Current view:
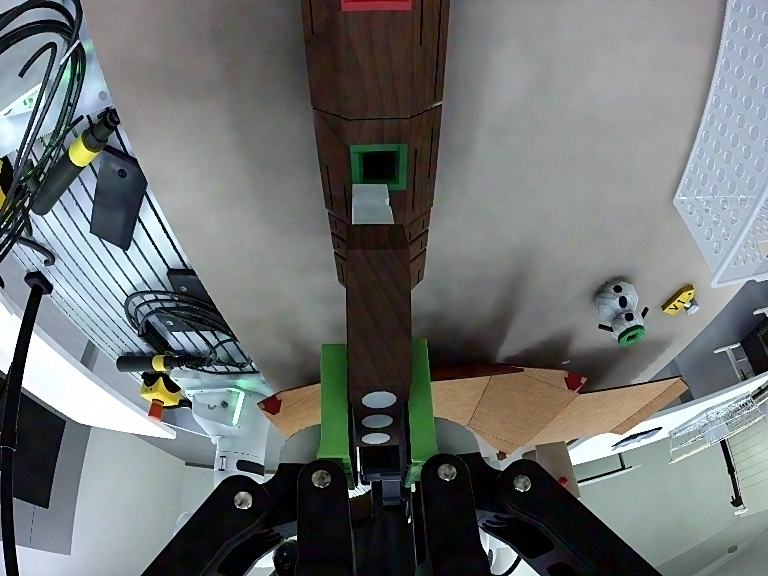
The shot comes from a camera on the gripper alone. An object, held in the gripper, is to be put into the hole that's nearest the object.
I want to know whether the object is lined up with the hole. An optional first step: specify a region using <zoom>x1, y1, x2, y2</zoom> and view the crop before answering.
<zoom>270, 140, 450, 320</zoom>
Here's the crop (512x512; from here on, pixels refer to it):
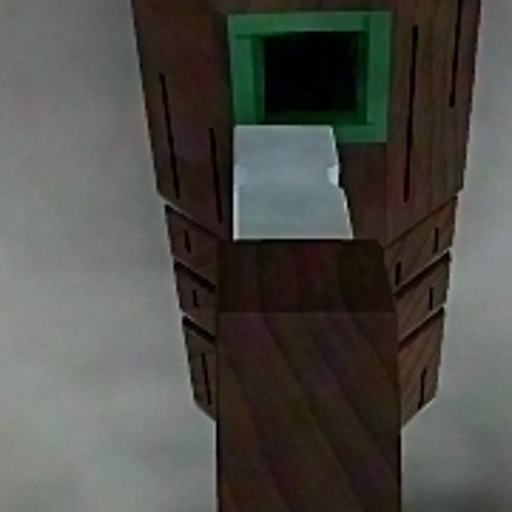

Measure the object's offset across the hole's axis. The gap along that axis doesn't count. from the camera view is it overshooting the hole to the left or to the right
to the left

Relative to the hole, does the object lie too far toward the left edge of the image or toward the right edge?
It lies too far toward the left edge.

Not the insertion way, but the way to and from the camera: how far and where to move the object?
4.7 mm closer to the camera

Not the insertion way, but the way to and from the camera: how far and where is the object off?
4.7 mm too far from the camera

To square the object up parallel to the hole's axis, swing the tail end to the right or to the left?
Left

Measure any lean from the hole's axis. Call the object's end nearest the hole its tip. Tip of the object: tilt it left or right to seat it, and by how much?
Right by 2°

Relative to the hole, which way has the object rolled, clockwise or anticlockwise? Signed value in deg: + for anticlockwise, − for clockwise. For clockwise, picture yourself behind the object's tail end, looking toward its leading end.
-4

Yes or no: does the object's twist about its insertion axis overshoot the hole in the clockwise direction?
Yes

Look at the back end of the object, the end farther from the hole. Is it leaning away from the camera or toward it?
Toward it
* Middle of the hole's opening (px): x=310, y=80
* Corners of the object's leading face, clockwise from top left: x=241, y=120, x=321, y=120, x=317, y=188, x=240, y=188
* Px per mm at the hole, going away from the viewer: 6.3
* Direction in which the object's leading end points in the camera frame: [-0.08, -0.68, 0.73]
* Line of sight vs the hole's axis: 32°
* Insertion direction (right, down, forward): [-0.04, -0.77, 0.63]
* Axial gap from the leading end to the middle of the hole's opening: 10.4 mm
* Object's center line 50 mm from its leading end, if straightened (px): x=287, y=470
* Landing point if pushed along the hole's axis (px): x=279, y=111
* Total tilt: 8°
